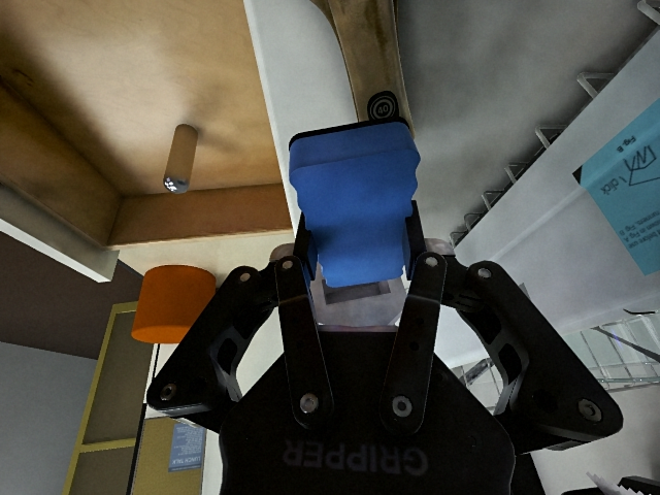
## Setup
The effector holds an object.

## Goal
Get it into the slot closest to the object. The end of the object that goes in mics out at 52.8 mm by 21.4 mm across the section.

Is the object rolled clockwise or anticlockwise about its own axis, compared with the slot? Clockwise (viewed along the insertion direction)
Clockwise
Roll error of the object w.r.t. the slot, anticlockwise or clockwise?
Clockwise
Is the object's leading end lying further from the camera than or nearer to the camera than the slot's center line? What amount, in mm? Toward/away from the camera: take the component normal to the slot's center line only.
Nearer, 1 mm
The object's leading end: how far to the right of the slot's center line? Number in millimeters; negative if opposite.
4
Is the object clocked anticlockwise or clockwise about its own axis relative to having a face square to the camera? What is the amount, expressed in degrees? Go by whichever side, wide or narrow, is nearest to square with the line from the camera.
Anticlockwise, 4°
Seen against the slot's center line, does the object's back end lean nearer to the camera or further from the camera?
Further
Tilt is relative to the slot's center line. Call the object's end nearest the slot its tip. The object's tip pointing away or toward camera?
toward
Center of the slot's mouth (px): (355, 285)
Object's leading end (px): (363, 270)
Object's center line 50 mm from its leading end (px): (358, 227)
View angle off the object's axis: 29°
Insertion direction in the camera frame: [0.02, 0.48, 0.88]
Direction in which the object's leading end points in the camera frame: [0.15, 0.55, 0.82]
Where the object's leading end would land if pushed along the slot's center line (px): (359, 287)
